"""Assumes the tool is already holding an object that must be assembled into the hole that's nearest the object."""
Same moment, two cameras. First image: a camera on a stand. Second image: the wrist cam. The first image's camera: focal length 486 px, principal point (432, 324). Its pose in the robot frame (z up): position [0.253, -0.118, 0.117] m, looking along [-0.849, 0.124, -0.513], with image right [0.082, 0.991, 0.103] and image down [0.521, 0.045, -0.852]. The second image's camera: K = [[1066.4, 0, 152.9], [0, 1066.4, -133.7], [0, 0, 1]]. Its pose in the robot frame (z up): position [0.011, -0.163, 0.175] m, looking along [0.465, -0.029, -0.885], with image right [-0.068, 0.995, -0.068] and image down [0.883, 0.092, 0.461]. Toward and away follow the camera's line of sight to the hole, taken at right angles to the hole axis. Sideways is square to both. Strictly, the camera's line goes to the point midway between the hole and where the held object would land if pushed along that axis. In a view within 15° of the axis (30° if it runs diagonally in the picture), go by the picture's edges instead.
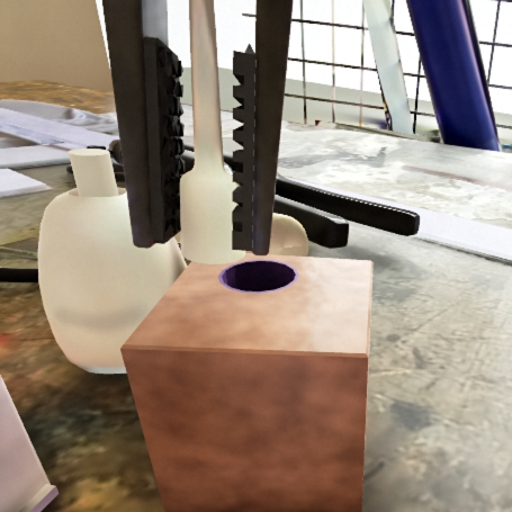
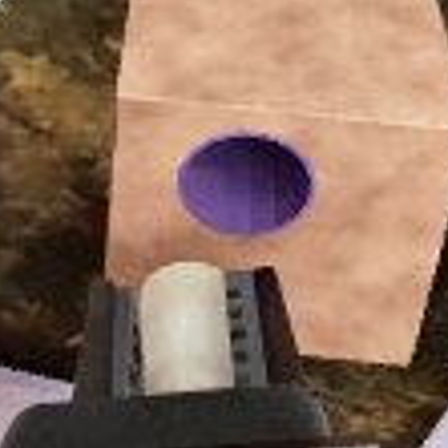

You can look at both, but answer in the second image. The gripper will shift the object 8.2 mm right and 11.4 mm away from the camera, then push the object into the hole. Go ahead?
No. That move goes the wrong way. Tilt the object's tail end 4° left and 3° away from the camera, pivoting on its leading end. Shift the object 8.2 mm right and 11.4 mm toward the camera. Then push it straight in.
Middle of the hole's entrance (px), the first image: (259, 275)
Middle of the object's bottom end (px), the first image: (214, 252)
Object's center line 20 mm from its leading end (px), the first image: (210, 169)
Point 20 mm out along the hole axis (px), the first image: (253, 205)
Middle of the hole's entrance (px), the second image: (246, 185)
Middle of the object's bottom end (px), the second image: (188, 298)
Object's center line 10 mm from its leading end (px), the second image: (190, 355)
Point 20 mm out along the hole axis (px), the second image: (247, 294)
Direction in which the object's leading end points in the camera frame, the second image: [0.00, -0.42, 0.91]
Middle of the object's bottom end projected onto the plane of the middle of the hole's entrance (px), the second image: (191, 238)
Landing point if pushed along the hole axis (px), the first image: (219, 294)
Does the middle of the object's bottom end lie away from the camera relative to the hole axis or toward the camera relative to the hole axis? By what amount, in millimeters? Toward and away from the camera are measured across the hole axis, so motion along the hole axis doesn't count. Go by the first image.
Toward, 9.5 mm
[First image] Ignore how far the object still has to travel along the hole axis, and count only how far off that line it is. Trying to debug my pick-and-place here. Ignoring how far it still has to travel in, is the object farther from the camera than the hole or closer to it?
Closer
